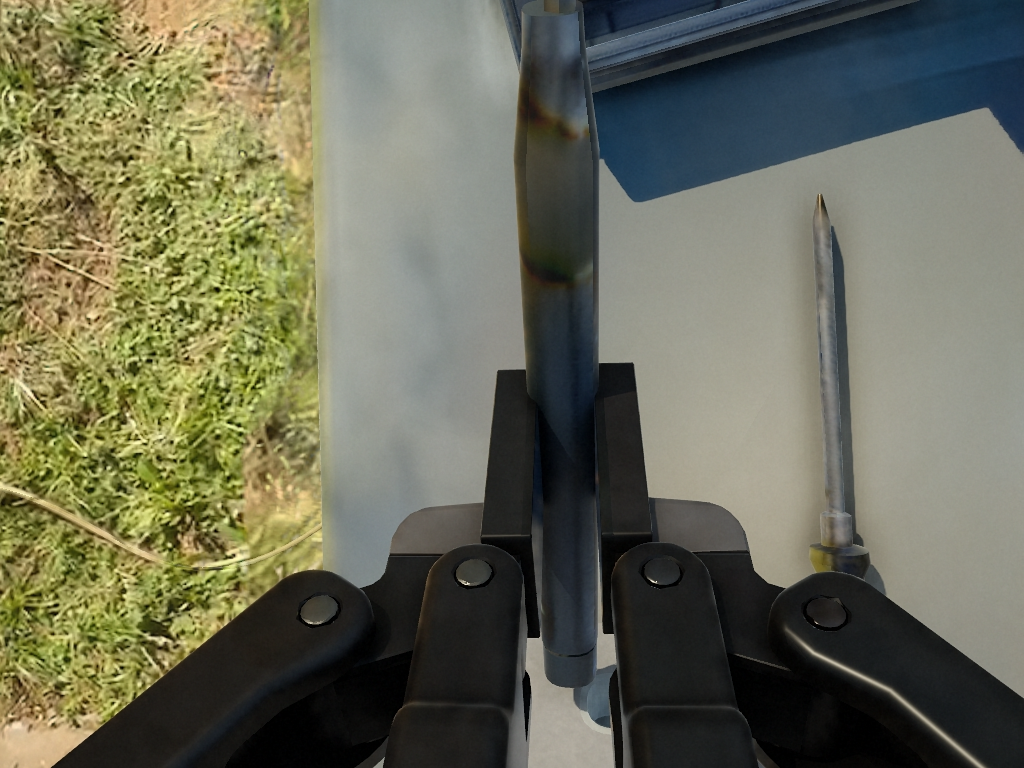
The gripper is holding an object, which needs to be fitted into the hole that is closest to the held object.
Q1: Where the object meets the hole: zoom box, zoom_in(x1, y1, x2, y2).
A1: zoom_in(460, 508, 720, 768)
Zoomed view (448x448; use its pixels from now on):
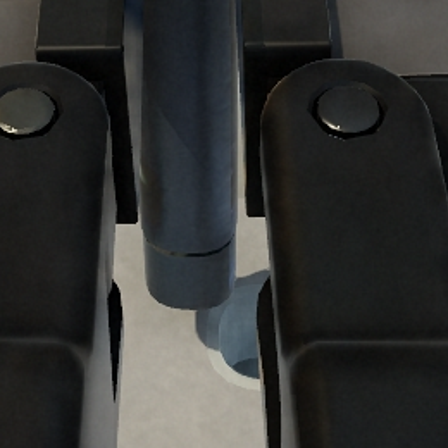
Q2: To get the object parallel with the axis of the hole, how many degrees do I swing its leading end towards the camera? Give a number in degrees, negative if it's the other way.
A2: +4
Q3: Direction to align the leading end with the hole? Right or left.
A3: right
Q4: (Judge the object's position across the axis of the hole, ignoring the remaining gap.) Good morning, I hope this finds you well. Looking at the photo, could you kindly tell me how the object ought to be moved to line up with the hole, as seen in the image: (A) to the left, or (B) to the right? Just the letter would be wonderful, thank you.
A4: B
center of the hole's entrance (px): (270, 336)
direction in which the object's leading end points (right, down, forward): [0.05, 0.79, 0.61]
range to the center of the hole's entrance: 20.5 cm
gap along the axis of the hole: 11 mm
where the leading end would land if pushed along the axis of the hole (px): (192, 335)
